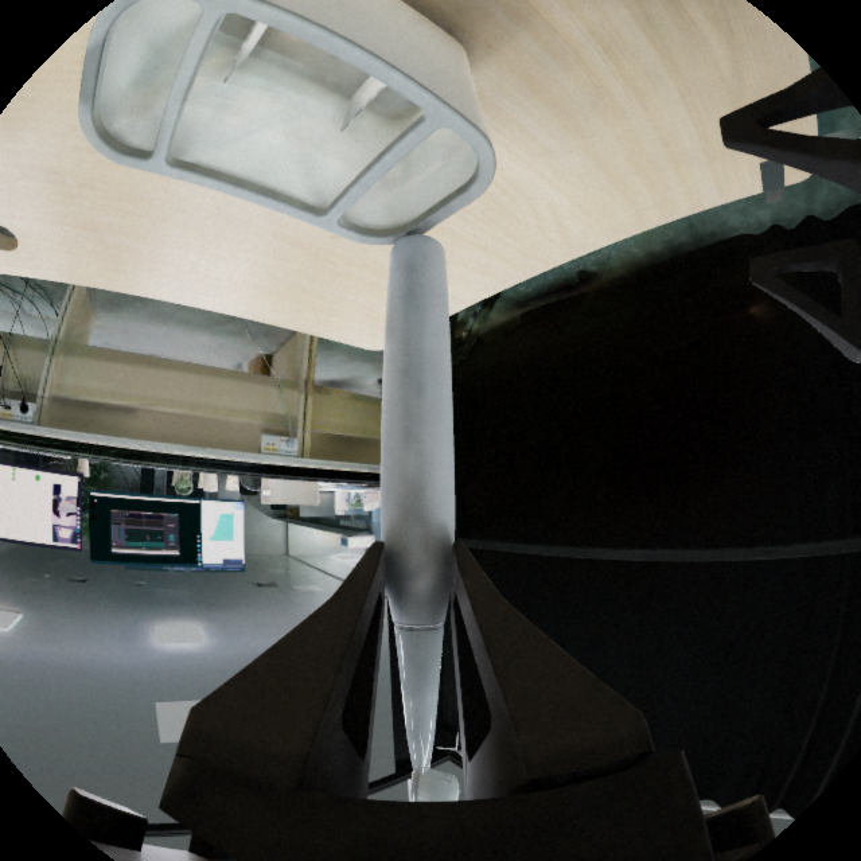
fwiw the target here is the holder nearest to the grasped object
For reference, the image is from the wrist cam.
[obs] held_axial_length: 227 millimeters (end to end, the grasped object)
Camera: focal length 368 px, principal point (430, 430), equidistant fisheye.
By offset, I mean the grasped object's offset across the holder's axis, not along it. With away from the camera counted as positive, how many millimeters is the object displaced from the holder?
31 mm
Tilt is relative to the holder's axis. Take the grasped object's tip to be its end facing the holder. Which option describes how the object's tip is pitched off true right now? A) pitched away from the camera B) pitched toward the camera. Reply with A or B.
A
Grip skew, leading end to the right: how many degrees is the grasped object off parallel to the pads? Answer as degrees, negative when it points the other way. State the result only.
-1
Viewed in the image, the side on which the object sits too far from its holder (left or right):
Right
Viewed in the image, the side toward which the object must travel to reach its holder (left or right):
Left
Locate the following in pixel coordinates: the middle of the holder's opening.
(410, 195)
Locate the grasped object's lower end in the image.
(417, 252)
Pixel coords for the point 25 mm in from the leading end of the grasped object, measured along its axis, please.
(417, 295)
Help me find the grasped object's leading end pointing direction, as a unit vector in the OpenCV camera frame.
[-0.01, -0.95, 0.31]
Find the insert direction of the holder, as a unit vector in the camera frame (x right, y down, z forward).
[-0.01, -0.98, 0.18]
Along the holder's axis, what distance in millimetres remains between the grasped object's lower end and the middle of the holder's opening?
5 mm
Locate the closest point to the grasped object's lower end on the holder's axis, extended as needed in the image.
(409, 204)
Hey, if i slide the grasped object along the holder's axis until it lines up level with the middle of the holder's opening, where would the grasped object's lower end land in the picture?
(417, 244)
